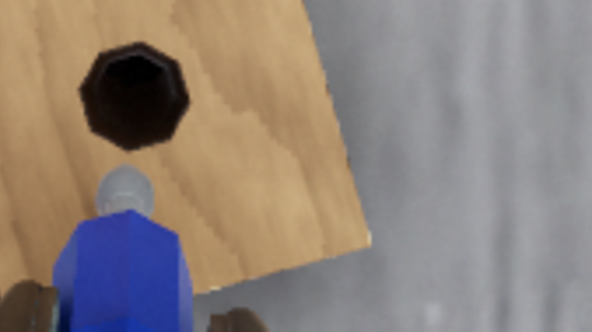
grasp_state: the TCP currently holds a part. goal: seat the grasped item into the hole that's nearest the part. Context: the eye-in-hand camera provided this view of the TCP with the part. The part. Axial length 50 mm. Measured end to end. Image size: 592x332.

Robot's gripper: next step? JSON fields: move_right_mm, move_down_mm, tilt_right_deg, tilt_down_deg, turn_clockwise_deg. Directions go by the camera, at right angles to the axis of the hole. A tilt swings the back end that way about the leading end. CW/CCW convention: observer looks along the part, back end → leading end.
{"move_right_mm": 0.7, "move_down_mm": -2.0, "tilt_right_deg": 1, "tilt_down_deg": -8, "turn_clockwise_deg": 0}
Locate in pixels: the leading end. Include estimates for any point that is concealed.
(126,172)
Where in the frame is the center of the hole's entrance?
(134,97)
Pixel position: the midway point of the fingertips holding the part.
(120,281)
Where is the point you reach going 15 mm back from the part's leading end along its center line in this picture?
(123,258)
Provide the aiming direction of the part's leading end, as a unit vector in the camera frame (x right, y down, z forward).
[0.03, -0.20, 0.98]
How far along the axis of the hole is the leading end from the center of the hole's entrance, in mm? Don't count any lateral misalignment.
Can't tell exactly when looking along the axis: probably 12 to 32 mm. A look from the side would settle it.
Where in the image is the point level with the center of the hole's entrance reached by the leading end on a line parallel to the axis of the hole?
(126,120)
